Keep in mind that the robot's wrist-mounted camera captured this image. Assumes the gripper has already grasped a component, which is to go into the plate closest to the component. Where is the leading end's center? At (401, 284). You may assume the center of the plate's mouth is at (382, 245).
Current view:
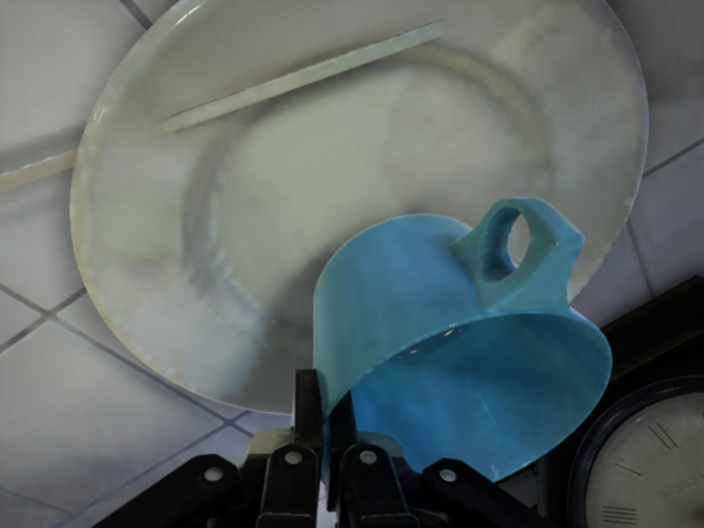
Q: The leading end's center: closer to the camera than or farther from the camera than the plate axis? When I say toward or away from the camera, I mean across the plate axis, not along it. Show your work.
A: Leading end at (401, 284), plate at (382, 245)
Gap along the axis ≈ 4.5 mm
Pushed straight in, it lands at (397, 276)
Its miss has a component of 34.9 px farther from the camera
Scale that way ≈ 1.88 px/mm
Offset = 34.9 / 1.88 = 18.6 mm
=> Farther
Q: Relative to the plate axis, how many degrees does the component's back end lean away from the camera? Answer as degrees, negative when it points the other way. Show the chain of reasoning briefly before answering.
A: If it were straight, the component would be seen about 46° from end-on
It's seen about 47° from end-on
Its back end leans 47 - 46 = 1° farther from the camera, so its leading end points closer to the camera
=> 1
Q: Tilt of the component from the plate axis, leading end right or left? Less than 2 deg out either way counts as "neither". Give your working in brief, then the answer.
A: Leading end at (401, 284)
50 mm back along its center line: (448, 386)
If it were straight, that would be at (445, 386)
The difference has a component of 3.3 px right
At about 3.07 px/mm, that's 3.3 / 3.07 = 1.1 mm
Its back end leans asin(1.1 / 50) = 1° that way, so its leading end points left
=> neither
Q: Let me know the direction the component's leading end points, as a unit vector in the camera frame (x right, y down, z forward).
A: [-0.25, -0.64, 0.73]
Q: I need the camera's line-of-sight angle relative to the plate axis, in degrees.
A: 42
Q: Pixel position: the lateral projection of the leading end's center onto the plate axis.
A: (385, 252)
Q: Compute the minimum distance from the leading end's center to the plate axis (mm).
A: 18.6
